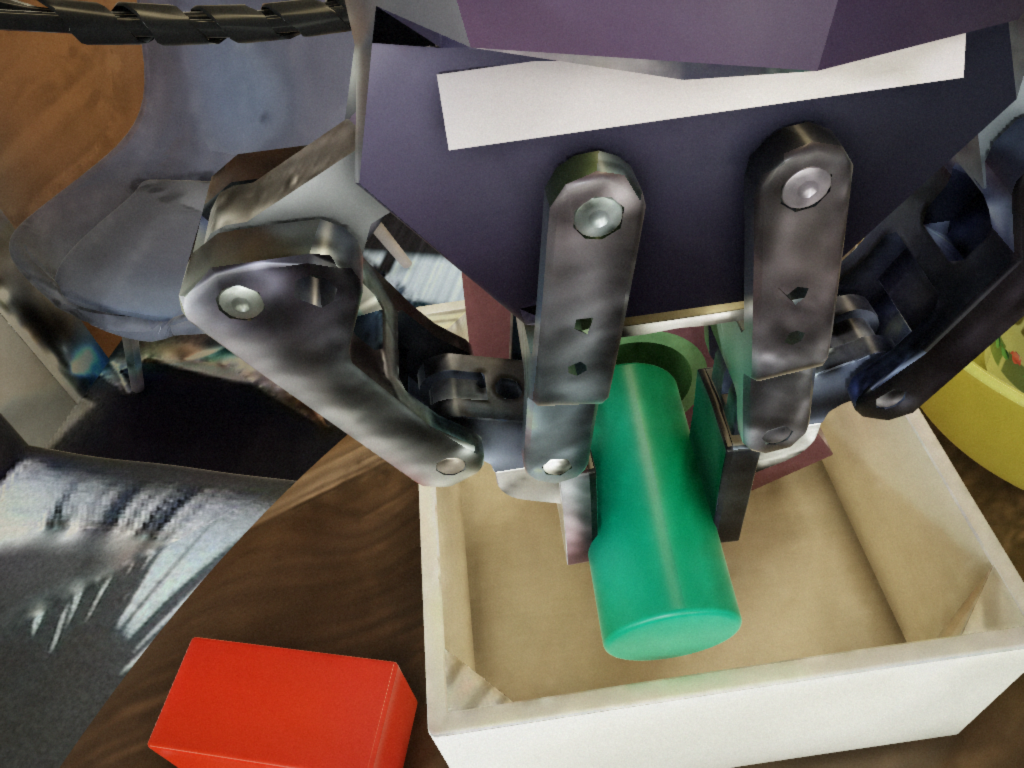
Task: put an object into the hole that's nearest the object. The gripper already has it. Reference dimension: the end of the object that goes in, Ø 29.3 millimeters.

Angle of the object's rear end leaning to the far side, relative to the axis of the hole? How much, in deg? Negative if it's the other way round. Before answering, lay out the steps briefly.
If it were straight, the object would be seen about 51° from end-on
It's seen about 56° from end-on
Its rear end leans 56 - 51 = 5° to the far side, so its leading end points to the near side
Final answer: 5
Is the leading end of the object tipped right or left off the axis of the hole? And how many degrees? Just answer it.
1° right
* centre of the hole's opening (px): (625, 389)
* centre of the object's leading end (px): (619, 396)
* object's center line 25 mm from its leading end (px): (641, 484)
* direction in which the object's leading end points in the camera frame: [-0.12, -0.80, 0.59]
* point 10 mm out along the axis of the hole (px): (634, 420)
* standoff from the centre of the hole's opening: 1.6 mm
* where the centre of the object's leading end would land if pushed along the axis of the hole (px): (618, 391)
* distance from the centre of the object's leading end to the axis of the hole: 1.9 mm
